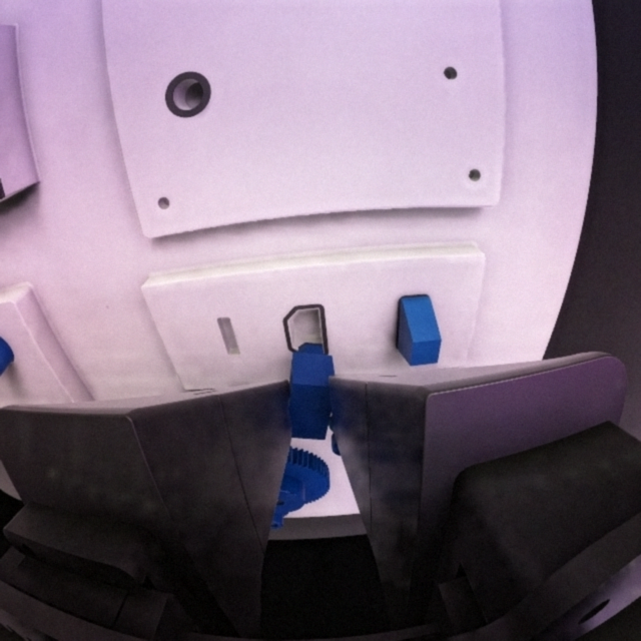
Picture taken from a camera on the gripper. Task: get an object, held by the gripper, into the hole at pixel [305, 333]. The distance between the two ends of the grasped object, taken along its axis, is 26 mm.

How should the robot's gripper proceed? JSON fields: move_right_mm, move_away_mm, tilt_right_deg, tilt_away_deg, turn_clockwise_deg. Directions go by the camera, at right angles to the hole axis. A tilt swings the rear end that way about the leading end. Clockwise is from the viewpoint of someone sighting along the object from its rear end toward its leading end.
{"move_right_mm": -0.8, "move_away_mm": -9.9, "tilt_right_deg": -1, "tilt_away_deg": 8, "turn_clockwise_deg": 0}
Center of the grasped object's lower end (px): x=307, y=363
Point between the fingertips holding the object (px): x=313, y=388
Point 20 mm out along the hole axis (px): x=305, y=373
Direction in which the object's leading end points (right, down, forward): [-0.05, -0.45, 0.89]
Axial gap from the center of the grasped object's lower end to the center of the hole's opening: 4 mm
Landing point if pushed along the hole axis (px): x=307, y=355
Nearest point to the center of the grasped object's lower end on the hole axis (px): x=305, y=340
